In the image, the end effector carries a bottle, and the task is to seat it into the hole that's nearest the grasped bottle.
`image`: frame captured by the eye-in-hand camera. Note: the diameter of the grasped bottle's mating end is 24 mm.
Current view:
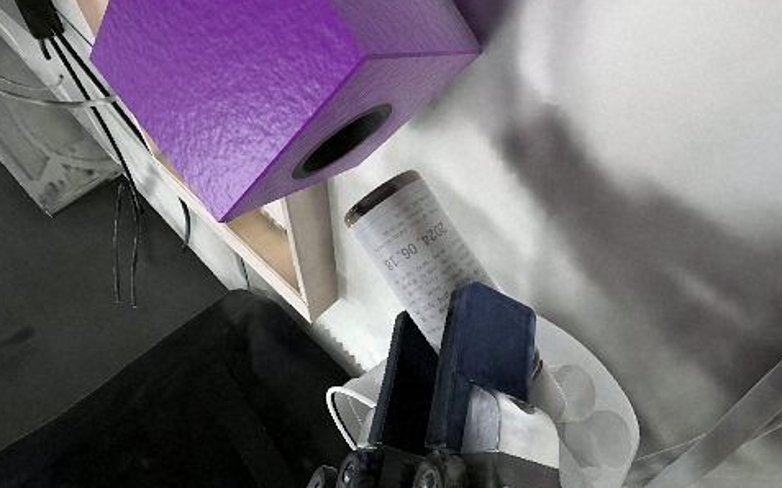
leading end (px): (378, 192)
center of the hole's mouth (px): (343, 143)
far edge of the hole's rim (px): (348, 151)
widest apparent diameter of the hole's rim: 100 px
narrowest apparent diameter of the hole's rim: 23 px
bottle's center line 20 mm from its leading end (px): (421, 255)
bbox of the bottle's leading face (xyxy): [341, 166, 414, 218]
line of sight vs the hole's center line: 77.9 degrees
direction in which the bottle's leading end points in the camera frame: [-0.57, -0.82, -0.10]

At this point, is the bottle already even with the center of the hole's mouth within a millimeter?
no
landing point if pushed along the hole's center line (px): (344, 145)

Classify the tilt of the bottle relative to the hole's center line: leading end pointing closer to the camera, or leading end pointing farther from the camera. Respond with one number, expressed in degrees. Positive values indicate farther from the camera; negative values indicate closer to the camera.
2.5

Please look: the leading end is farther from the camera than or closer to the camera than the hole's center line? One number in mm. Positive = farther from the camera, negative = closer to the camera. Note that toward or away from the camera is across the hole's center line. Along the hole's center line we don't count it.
2.5
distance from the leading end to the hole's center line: 2.5 mm
